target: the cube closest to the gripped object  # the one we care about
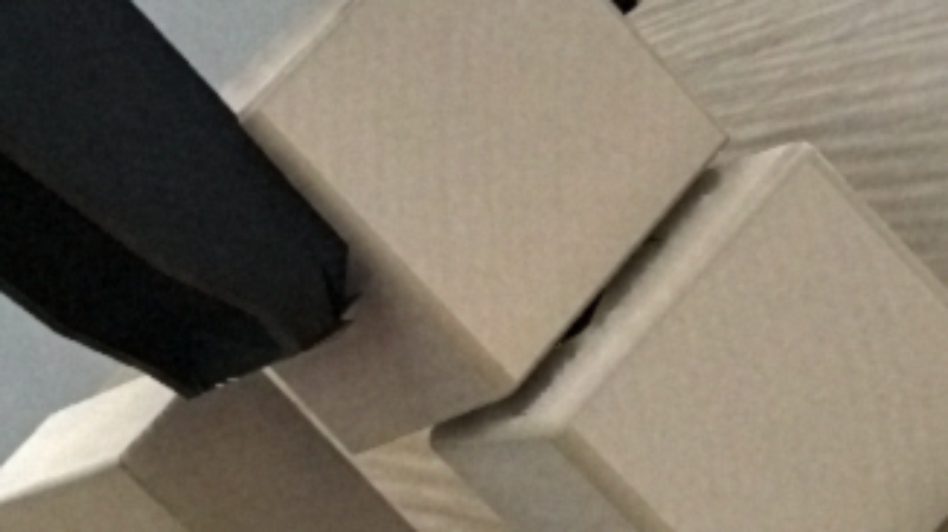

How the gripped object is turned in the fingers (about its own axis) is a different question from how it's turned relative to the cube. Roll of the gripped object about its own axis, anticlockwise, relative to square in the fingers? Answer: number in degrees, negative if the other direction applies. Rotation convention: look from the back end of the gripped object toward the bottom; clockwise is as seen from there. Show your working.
Across its bottom, its midline runs from (426, 431) to (645, 178)
Square in the fingers, that would run from (426, 431) to (645, 178)
So it's rolled about 0°
Answer: 0

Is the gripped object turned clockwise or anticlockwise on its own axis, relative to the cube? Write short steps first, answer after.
Across its bottom, its midline runs from (426, 431) to (645, 178)
Matched to the cube, that would run from (414, 434) to (659, 172)
So it's rolled about 10° anticlockwise
Answer: anticlockwise

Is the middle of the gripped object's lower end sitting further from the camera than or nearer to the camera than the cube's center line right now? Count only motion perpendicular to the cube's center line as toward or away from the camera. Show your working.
Bottom at (538, 301), cube at (603, 291)
Gap along the axis ≈ 1.4 mm
Pushed straight on, it lands at (550, 313)
Its miss has a component of 20.9 px further from the camera
Scale that way ≈ 2.58 px/mm
Offset = 20.9 / 2.58 = 8.1 mm
Answer: further

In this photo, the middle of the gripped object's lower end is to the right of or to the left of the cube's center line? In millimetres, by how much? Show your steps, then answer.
Bottom at (538, 301), cube at (603, 291)
Gap along the axis ≈ 1.4 mm
Pushed straight on, it lands at (550, 313)
Its miss has a component of 53.4 px to the left
Scale that way ≈ 12.35 px/mm
Offset = 53.4 / 12.35 = 4.3 mm
Answer: 4.3 mm left
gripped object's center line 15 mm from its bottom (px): (415, 169)
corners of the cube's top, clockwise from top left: (656, 176), (807, 131), (542, 427), (416, 439)
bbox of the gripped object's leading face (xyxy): [350, 135, 737, 459]
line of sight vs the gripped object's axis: 79°
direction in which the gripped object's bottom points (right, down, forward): [0.68, 0.71, 0.17]
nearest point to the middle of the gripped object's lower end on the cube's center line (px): (591, 279)
